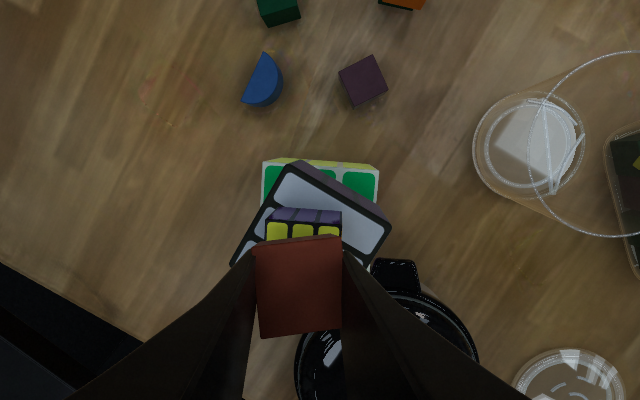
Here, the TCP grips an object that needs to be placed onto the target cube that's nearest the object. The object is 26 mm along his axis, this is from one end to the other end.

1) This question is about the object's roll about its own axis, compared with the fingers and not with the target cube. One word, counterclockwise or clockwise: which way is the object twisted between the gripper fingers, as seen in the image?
counterclockwise
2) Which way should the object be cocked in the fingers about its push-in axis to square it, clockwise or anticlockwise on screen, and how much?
clockwise, 8°
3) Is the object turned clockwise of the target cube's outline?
No.
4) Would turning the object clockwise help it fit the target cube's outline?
Yes.
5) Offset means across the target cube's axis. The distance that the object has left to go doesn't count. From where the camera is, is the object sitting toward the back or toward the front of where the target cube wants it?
back
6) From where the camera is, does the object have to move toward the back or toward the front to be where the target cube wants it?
front
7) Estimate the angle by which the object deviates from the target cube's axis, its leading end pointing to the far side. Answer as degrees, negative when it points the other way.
14
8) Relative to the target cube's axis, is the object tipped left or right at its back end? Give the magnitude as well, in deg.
4° right
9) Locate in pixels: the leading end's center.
[299, 274]
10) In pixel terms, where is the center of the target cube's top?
[301, 259]
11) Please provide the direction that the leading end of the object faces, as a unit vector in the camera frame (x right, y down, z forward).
[-0.08, 0.06, 1.00]
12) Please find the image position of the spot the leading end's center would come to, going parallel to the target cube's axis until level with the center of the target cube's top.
[302, 265]
